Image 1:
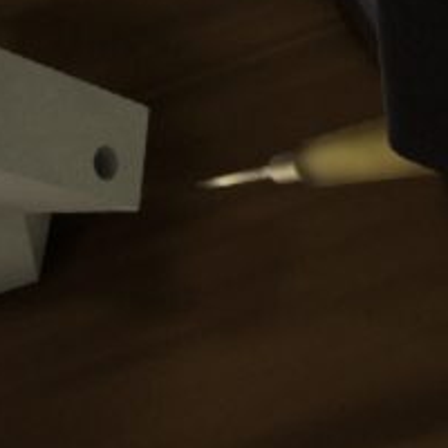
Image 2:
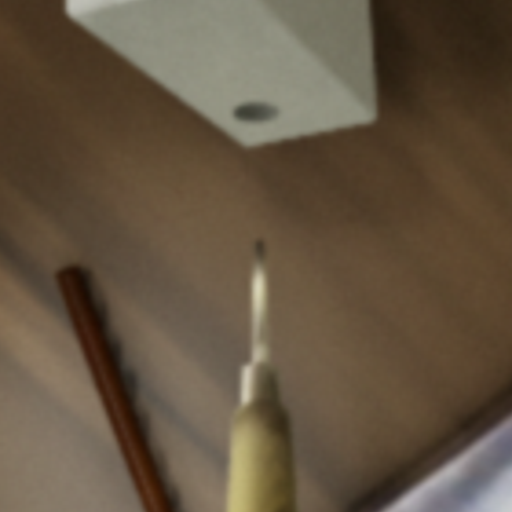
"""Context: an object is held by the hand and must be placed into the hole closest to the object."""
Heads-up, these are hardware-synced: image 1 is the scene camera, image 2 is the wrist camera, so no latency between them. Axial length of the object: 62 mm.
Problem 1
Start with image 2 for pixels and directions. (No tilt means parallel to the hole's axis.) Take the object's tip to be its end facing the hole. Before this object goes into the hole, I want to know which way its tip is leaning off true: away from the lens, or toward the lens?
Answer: Away from the lens

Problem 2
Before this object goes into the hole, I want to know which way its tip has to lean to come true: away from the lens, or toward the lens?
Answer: Toward the lens

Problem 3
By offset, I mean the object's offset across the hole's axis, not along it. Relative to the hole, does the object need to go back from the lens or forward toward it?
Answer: Forward toward the lens, 6.9 mm.
